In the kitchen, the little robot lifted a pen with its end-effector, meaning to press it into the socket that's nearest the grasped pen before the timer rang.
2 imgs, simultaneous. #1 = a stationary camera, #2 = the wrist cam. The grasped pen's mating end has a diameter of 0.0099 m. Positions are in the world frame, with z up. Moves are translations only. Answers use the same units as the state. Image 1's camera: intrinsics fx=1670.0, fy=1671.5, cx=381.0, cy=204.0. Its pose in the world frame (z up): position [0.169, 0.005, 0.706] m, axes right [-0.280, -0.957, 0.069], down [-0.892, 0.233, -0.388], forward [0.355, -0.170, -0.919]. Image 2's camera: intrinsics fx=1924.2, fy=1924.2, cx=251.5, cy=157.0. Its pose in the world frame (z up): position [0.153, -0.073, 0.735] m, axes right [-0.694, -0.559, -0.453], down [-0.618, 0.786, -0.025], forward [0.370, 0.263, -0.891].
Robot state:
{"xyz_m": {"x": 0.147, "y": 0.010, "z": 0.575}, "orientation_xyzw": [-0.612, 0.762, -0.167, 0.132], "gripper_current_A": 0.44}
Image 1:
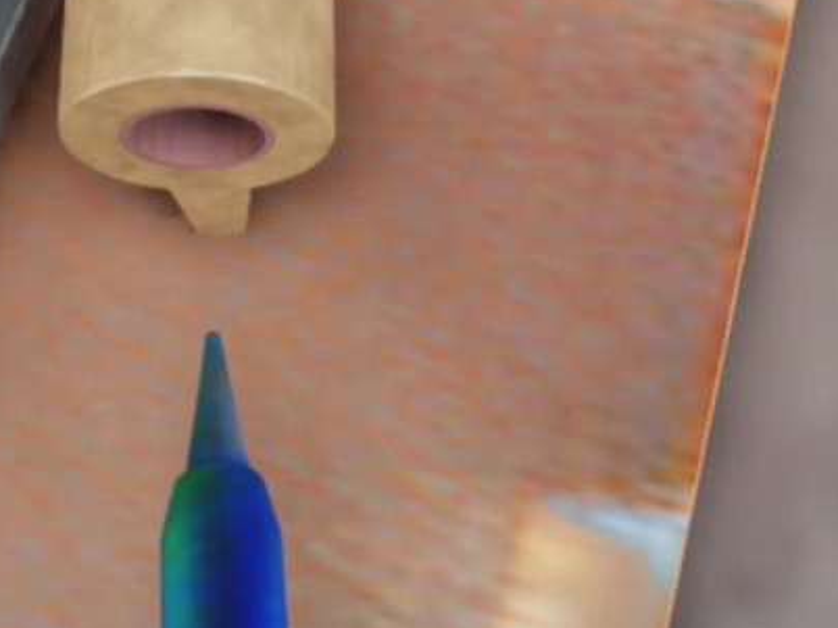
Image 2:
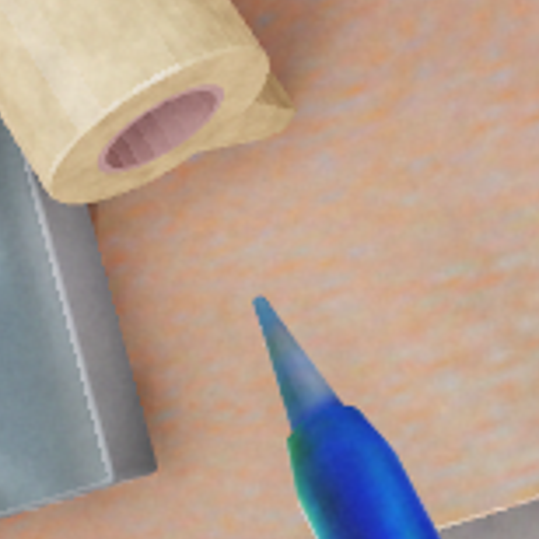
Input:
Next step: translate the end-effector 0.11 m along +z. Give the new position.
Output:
{"x": 0.147, "y": 0.010, "z": 0.685}
